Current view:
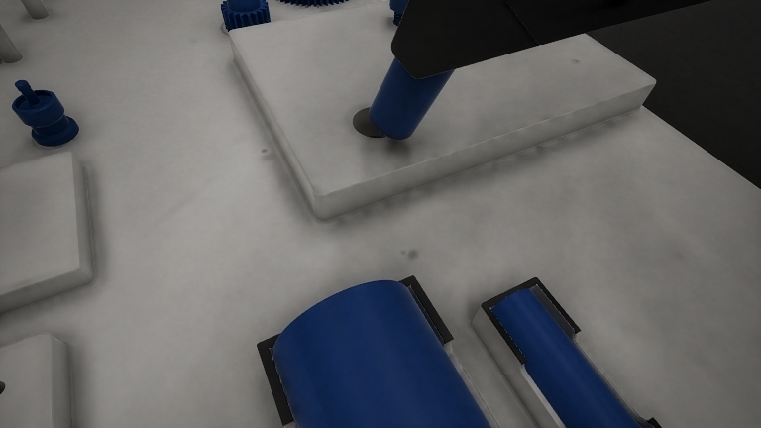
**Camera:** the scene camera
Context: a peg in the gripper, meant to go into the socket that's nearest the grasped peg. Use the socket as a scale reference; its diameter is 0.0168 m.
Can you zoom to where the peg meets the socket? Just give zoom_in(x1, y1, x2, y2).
zoom_in(300, 30, 480, 210)
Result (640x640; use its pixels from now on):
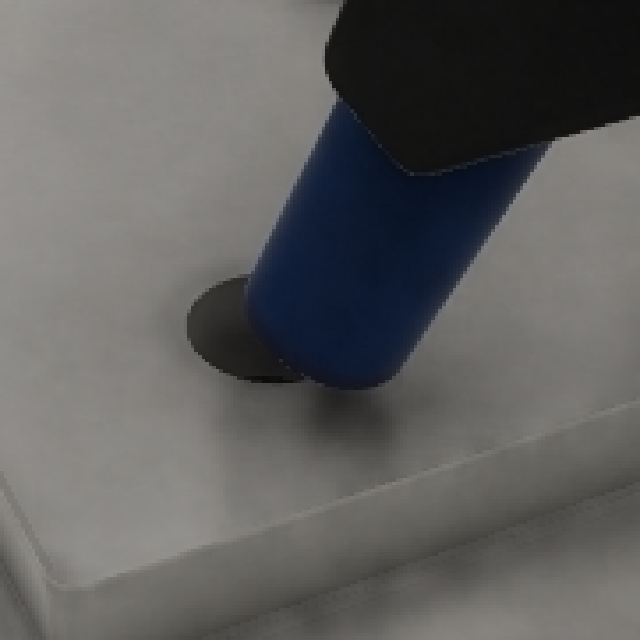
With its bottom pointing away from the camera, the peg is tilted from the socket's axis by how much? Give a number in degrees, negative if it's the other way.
6
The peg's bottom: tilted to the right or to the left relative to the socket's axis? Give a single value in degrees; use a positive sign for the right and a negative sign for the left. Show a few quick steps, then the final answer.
Bottom at [324, 324]
10 mm back along its center line: [370, 246]
If it were straight, that would be at [332, 231]
The difference has a component of 38.8 px to the right
At about 11.68 px/mm, that's 38.8 / 11.68 = 3.3 mm
Its top leans asin(3.3 / 10) = 19° that way, so its bottom points to the left
So: -19
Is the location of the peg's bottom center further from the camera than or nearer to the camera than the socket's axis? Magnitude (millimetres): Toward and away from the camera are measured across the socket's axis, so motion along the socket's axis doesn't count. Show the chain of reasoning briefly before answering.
Bottom at [324, 324], socket at [272, 325]
Gap along the axis ≈ 7.3 mm
Pushed straight in, it lands at [319, 385]
Its miss has a component of 56.9 px nearer to the camera
Scale that way ≈ 6.71 px/mm
Offset = 56.9 / 6.71 = 8.5 mm
So: 8.5 mm nearer
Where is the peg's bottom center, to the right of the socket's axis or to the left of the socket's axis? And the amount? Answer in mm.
4.9 mm right
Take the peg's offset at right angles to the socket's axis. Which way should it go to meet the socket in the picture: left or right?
Left
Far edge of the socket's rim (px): [277, 273]
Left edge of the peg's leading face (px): [241, 297]
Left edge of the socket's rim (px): [186, 320]
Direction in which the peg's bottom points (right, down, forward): [-0.37, 0.49, 0.79]
